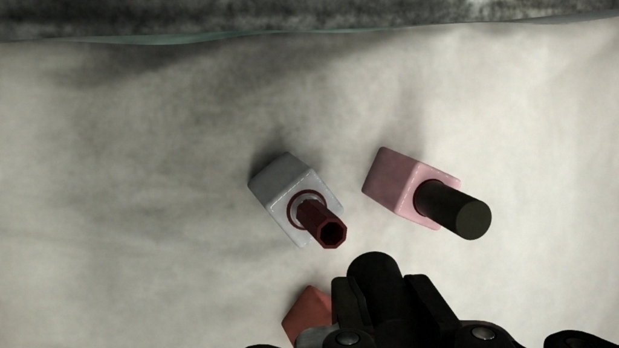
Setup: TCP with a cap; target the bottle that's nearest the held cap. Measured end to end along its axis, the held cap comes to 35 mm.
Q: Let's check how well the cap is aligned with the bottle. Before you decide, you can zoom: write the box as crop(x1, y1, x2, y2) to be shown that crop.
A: crop(260, 108, 500, 348)
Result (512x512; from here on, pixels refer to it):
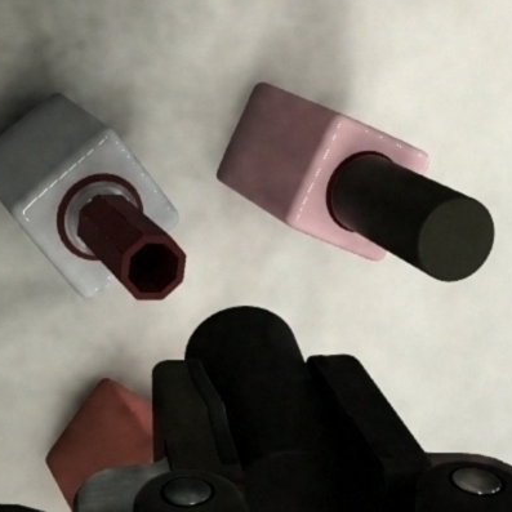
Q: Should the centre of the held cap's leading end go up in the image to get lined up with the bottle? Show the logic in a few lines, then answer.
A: Leading end at [240, 354], bottle at [153, 267]
Gap along the axis ≈ 36.6 mm
Pushed straight on, it lands at [158, 275]
Its miss has a component of 8.3 px down in the image
Scale that way ≈ 5.37 px/mm
Offset = 8.3 / 5.37 = 1.5 mm
Final answer: yes
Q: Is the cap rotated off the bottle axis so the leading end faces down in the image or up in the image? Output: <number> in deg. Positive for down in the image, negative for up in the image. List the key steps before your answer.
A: Leading end at [240, 354]
30 mm back along its center line: [281, 482]
If it were straight, that would be at [336, 446]
The difference has a component of 32.8 px down in the image
At about 7.3 px/mm, that's 32.8 / 7.3 = 4.5 mm
Its rear end leans asin(4.5 / 30) = 9° that way, so its leading end points up in the image
Final answer: -9
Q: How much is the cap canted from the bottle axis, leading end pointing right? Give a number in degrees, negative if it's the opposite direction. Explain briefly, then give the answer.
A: Leading end at [240, 354]
30 mm back along its center line: [281, 482]
If it were straight, that would be at [336, 446]
The difference has a component of 49.9 px left
At about 7.34 px/mm, that's 49.9 / 7.34 = 6.8 mm
Its rear end leans asin(6.8 / 30) = 13° that way, so its leading end points right
Final answer: +13
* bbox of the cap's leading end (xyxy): [184, 304, 296, 402]
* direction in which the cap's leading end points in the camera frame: [-0.07, -0.37, 0.93]
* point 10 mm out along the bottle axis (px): [173, 286]
